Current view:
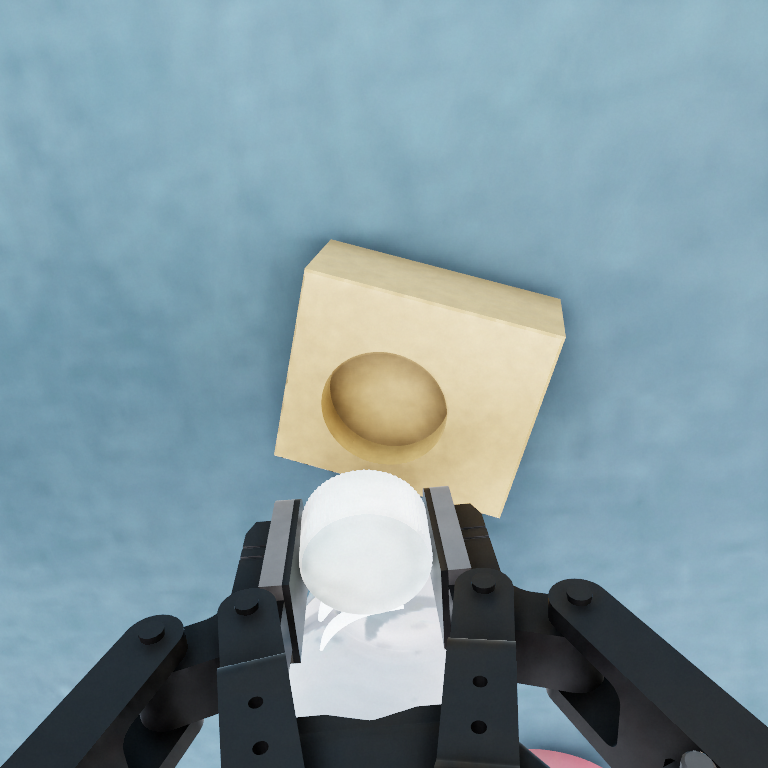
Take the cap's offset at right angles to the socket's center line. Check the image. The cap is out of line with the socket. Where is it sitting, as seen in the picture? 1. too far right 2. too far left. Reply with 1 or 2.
1
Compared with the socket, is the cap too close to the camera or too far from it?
Too far
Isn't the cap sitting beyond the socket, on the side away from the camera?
Yes
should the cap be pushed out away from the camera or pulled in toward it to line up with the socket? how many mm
pulled in toward the camera, 15.4 mm
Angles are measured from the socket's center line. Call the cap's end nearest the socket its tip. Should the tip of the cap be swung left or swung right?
It should be swung right.
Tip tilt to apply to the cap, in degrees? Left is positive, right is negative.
-12°
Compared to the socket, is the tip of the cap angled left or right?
Left.
